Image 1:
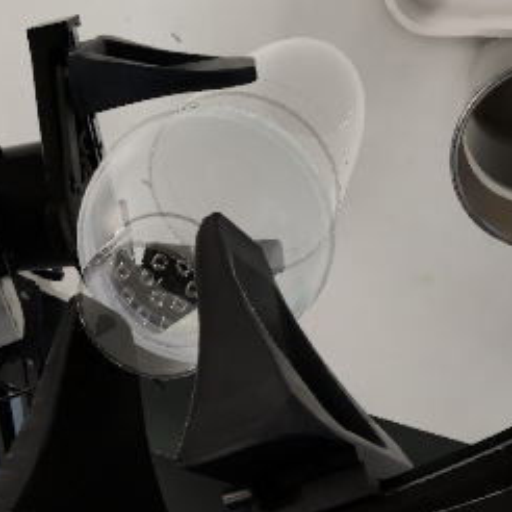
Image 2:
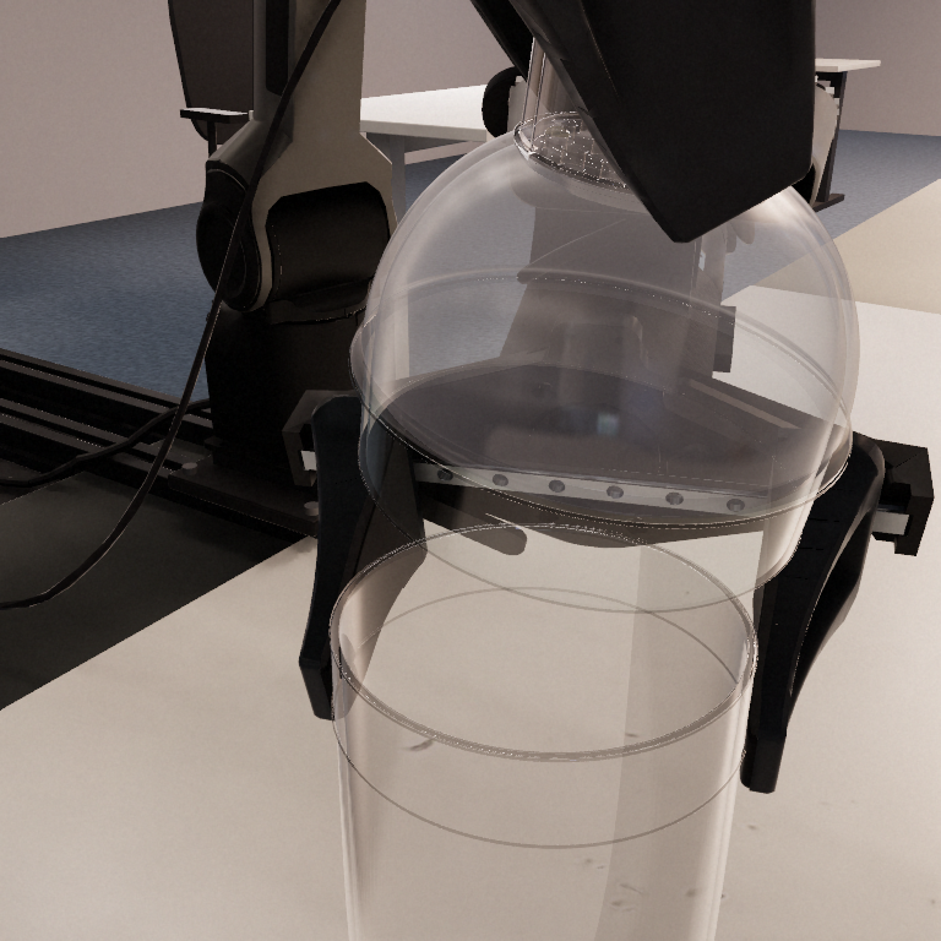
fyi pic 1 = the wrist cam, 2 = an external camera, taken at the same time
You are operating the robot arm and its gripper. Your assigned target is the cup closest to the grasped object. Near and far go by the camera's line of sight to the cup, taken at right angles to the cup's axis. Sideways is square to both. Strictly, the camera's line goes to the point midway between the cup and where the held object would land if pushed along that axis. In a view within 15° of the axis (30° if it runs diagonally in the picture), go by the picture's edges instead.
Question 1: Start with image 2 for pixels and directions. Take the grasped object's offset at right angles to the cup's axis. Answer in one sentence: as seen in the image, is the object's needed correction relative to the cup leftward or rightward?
Its needed correction is leftward.

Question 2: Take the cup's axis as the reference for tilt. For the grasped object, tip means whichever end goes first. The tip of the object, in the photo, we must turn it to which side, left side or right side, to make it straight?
right

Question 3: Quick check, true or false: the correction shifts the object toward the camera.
False

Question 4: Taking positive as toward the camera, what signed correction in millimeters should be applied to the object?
-5.7 mm

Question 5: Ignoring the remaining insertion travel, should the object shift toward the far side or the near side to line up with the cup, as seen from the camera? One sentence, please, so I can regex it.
It should shift toward the far side.

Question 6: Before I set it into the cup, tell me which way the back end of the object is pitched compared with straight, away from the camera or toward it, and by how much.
Toward the camera by 8°

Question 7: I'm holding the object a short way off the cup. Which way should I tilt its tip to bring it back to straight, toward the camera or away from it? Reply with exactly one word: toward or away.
toward
